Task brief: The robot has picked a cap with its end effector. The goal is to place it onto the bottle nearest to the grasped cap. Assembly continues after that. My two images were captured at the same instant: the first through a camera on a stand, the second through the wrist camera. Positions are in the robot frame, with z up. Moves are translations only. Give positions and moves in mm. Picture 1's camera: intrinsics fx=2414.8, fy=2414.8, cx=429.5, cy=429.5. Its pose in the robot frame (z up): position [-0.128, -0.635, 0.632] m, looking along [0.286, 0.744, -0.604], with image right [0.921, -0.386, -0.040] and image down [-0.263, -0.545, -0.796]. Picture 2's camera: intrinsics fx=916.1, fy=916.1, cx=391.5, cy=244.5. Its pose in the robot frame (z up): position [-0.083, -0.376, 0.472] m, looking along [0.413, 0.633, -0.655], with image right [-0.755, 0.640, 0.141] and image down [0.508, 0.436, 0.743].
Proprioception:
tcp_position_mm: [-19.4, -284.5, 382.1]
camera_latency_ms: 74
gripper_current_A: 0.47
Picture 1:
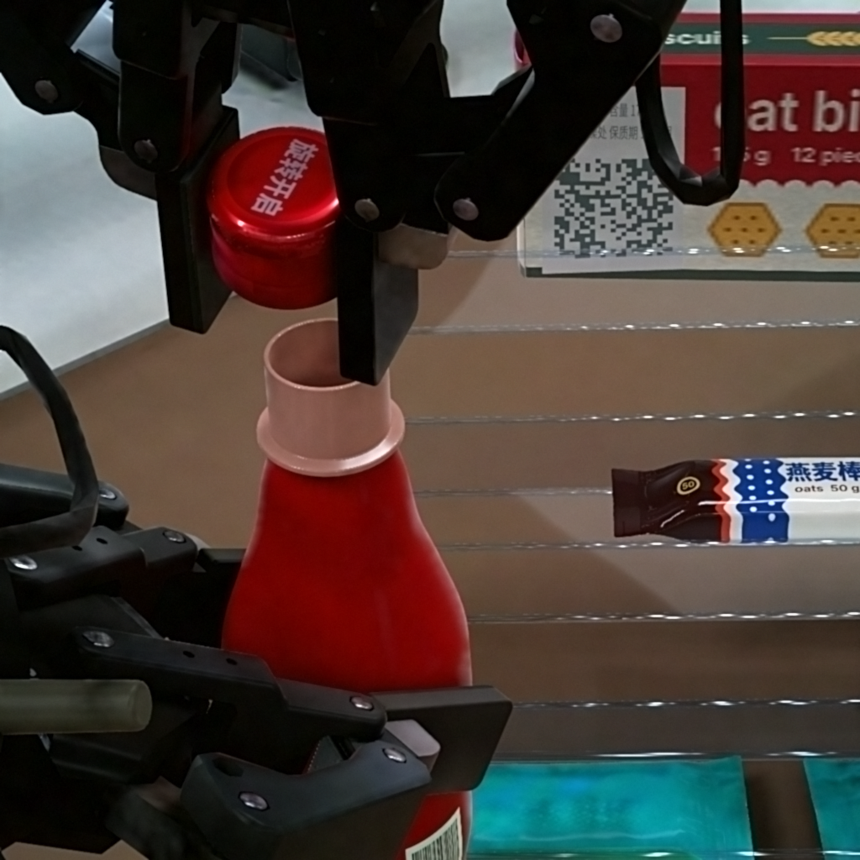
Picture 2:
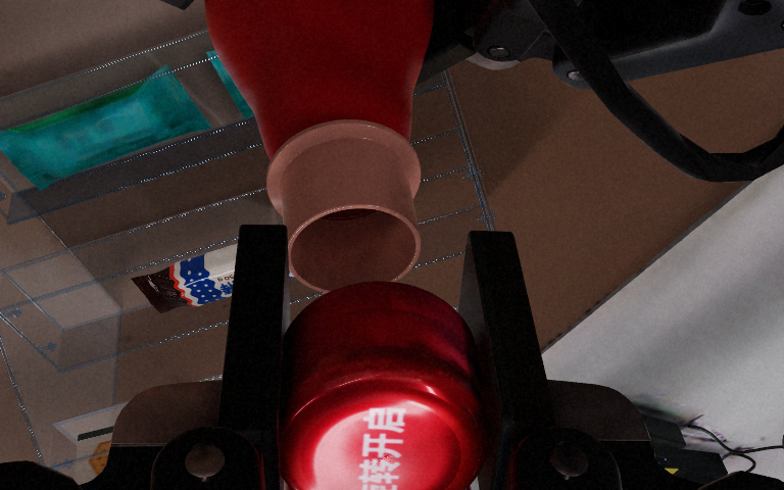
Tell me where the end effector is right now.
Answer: [-19.4, -284.5, 382.1]
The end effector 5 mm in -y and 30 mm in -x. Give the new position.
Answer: [-49.4, -289.5, 382.1]
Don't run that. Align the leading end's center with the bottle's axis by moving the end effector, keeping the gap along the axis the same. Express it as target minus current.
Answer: [7.4, 8.1, 0.0]
